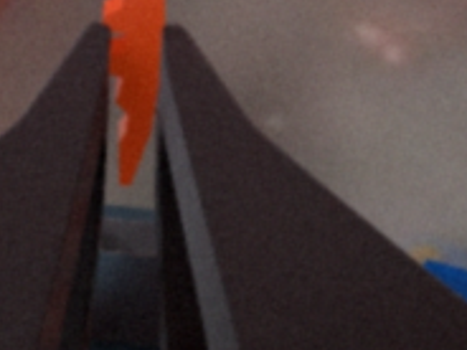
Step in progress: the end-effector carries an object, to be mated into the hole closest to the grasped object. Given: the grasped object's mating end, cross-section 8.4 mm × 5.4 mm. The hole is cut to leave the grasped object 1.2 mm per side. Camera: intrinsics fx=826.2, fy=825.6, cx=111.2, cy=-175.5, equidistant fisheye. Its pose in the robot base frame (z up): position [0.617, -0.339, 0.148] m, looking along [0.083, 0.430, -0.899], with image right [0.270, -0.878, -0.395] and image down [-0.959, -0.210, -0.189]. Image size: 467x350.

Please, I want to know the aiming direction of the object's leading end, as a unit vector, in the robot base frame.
[-0.93, -0.07, -0.36]
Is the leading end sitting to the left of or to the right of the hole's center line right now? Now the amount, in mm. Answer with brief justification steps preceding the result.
Leading end at (125, 175), hole at (135, 237)
Gap along the axis ≈ 12.6 mm
Pushed straight in, it lands at (115, 235)
Its miss has a component of 19.8 px to the left
Scale that way ≈ 6.27 px/mm
Offset = 19.8 / 6.27 = 3.2 mm
Final answer: 3.2 mm left
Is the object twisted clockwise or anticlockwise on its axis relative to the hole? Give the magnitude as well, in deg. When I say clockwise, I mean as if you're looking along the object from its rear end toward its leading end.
1° anticlockwise
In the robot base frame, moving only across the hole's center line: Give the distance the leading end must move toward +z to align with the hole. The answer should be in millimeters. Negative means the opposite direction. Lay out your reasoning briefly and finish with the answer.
Move to the right ≈ 3.2 mm, along [0.12, -0.94, -0.33]
Move further from the camera ≈ 0.3 mm, along [0.31, 0.35, -0.88]
z: 3.2 × -0.33 + 0.3 × -0.88 = -1.3 mm
Final answer: -1.3
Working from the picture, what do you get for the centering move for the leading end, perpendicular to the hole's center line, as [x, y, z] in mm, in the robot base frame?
[0.5, -2.9, -1.3]
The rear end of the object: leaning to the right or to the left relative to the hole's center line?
left
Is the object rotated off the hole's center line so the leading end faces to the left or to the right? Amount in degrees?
4° right
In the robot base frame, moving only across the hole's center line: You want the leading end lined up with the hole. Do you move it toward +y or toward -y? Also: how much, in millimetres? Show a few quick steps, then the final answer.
Move to the right ≈ 3.2 mm, along [0.12, -0.94, -0.33]
Move further from the camera ≈ 0.3 mm, along [0.31, 0.35, -0.88]
y: 3.2 × -0.94 + 0.3 × 0.35 = -2.9 mm
Final answer: 2.9 mm -y
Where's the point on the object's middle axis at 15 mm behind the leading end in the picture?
(131, 93)
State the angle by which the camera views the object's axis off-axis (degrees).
53
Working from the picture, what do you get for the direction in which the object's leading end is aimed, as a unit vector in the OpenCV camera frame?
[-0.05, 0.98, 0.22]
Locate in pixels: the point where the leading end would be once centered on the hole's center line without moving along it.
(146, 177)
